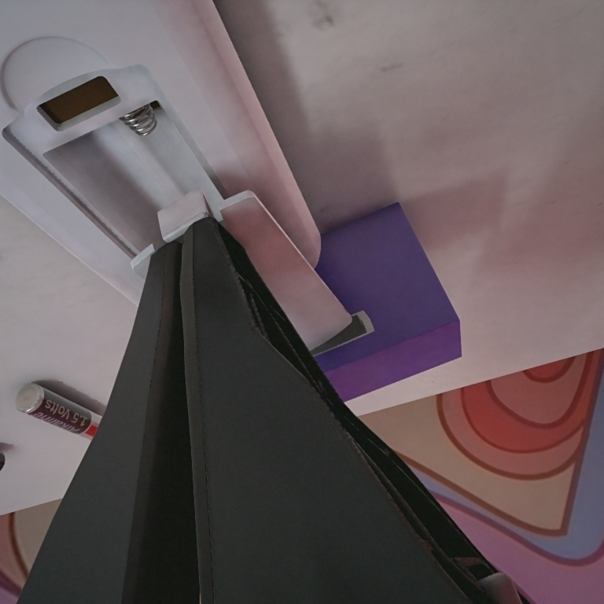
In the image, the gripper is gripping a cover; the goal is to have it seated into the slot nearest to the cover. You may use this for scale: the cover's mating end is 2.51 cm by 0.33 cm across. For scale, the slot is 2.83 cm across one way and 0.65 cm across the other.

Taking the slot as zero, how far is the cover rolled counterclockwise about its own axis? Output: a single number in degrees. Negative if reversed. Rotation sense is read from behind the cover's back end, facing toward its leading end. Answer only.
5

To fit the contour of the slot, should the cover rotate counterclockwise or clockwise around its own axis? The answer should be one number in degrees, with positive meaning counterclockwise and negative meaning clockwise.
-5

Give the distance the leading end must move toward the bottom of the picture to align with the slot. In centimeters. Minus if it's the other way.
-0.05

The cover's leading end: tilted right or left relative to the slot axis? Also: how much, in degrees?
Right, 5°

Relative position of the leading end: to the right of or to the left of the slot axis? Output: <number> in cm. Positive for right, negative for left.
-0.01

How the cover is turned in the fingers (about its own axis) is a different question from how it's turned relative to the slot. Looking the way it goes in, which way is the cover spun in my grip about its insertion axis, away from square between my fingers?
Counterclockwise

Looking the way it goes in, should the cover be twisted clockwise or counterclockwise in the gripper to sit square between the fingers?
It should be twisted clockwise in the gripper.

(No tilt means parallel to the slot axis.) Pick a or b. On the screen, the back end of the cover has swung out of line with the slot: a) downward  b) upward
a

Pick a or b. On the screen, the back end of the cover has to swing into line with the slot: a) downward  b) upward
b

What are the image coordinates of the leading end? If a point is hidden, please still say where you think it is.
(313, 344)

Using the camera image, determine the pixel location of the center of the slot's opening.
(314, 343)

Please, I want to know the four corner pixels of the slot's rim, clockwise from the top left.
(263, 352), (359, 313), (367, 333), (269, 372)

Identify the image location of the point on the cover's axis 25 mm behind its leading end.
(275, 308)

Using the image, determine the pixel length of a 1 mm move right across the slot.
3.6

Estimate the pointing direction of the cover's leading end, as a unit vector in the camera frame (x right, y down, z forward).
[0.37, 0.39, 0.84]

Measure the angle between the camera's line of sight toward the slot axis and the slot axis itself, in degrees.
27°

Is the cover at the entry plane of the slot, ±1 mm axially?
Yes

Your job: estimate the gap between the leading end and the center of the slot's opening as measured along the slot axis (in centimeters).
0.05 cm

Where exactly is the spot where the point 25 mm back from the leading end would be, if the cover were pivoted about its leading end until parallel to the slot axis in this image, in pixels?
(285, 303)

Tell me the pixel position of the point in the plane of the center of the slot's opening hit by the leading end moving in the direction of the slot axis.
(314, 344)
